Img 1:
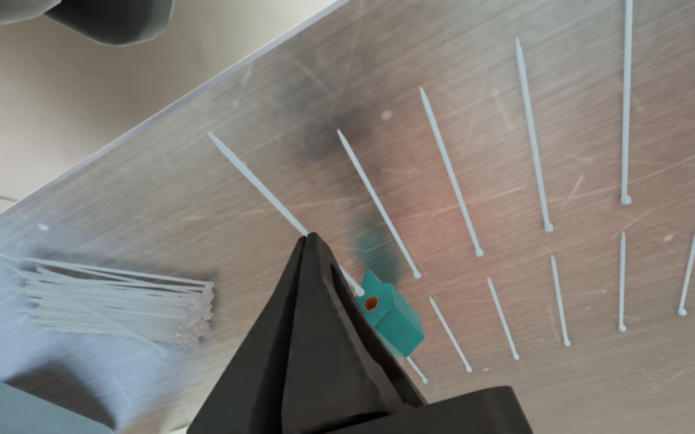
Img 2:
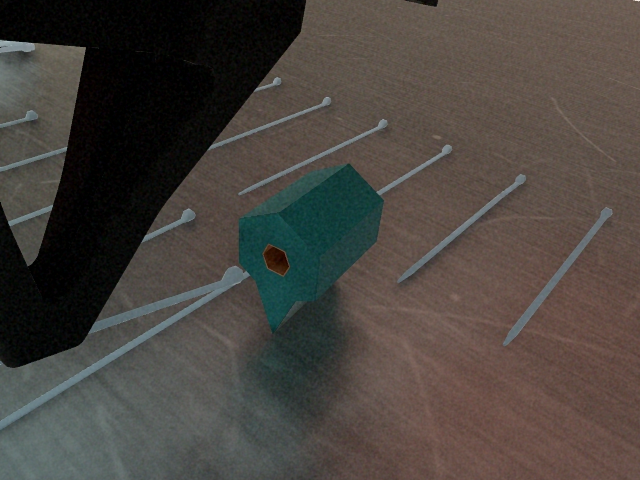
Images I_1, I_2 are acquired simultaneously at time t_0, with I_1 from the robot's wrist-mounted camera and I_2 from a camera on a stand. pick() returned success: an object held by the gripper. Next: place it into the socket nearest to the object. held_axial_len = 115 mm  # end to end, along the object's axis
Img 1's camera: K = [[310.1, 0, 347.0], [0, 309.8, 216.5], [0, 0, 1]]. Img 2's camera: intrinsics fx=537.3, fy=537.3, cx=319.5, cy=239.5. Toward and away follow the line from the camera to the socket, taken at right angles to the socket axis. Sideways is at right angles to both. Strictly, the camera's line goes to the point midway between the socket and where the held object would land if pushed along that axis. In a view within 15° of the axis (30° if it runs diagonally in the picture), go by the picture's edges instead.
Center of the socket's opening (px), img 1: (371,303)
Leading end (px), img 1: (361,293)
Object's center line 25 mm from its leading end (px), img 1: (342,273)
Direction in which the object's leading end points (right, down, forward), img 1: [0.41, 0.57, 0.71]
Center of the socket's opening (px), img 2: (276,260)
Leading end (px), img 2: (241,273)
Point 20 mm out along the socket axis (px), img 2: (229,297)
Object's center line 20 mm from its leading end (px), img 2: (179,293)
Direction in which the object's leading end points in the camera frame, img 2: [0.62, -0.20, 0.76]
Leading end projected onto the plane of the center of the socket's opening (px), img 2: (271,250)
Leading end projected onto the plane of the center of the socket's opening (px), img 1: (374,305)
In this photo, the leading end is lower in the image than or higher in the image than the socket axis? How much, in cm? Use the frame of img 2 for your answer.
0.3 cm higher
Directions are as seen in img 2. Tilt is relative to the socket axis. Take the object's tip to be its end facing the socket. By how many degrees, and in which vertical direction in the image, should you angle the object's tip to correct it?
14.7° up
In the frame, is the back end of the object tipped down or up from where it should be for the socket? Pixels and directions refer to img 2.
up
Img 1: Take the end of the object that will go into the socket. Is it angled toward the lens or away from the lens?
Away from the lens
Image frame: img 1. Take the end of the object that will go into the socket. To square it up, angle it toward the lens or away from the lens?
Toward the lens
